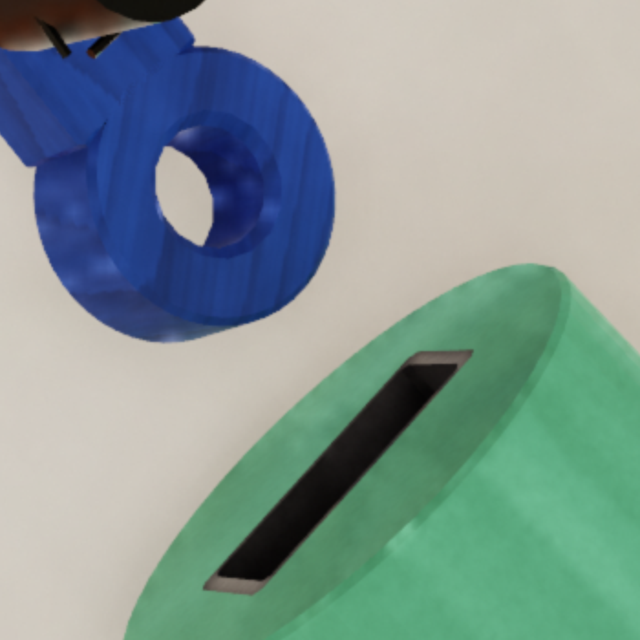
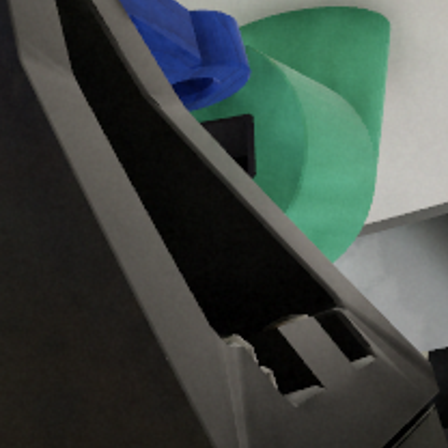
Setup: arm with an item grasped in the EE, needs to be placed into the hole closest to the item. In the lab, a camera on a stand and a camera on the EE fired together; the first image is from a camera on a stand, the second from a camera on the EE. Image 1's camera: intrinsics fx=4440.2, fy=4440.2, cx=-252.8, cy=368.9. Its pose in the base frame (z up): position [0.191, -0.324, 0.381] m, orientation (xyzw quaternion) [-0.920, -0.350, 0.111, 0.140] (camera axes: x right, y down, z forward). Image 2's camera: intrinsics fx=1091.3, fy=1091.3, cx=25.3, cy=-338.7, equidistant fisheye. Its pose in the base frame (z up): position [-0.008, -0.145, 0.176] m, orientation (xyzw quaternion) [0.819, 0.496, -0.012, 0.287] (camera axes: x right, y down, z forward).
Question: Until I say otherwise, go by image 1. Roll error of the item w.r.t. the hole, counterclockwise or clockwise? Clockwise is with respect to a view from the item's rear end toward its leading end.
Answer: counterclockwise

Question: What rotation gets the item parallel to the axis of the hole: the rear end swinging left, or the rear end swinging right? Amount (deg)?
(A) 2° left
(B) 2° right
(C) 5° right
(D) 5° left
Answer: D

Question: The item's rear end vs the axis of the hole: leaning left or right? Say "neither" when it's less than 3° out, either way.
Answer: right

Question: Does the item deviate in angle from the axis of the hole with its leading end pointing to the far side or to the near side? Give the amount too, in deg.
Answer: near side, 1°

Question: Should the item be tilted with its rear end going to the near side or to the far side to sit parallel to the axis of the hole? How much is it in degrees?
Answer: near side, 1°

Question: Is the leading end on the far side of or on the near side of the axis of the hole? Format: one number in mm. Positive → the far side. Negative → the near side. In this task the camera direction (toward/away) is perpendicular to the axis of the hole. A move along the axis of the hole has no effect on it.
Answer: 12.7

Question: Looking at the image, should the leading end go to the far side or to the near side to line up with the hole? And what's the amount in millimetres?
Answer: near side, 12.7 mm

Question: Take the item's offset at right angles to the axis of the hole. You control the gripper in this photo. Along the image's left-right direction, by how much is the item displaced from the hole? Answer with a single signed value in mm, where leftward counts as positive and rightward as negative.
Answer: -5.3 mm

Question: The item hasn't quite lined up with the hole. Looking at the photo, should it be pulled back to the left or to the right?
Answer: It should be pulled back to the left.
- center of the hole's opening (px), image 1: (336, 470)
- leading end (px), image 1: (270, 303)
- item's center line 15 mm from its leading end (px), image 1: (153, 155)
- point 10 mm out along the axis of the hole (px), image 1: (248, 379)
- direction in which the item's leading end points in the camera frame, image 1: [0.63, 0.76, 0.16]
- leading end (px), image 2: (204, 80)
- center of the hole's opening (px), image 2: (190, 155)
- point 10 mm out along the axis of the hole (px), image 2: (162, 146)
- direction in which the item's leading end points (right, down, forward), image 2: [0.51, 0.54, 0.67]
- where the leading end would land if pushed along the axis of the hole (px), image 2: (230, 91)
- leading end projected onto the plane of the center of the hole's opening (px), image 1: (354, 391)

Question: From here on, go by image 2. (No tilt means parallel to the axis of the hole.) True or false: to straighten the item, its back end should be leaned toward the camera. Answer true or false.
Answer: false

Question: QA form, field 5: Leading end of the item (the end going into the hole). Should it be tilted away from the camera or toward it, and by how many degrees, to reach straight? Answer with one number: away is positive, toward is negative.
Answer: -5°
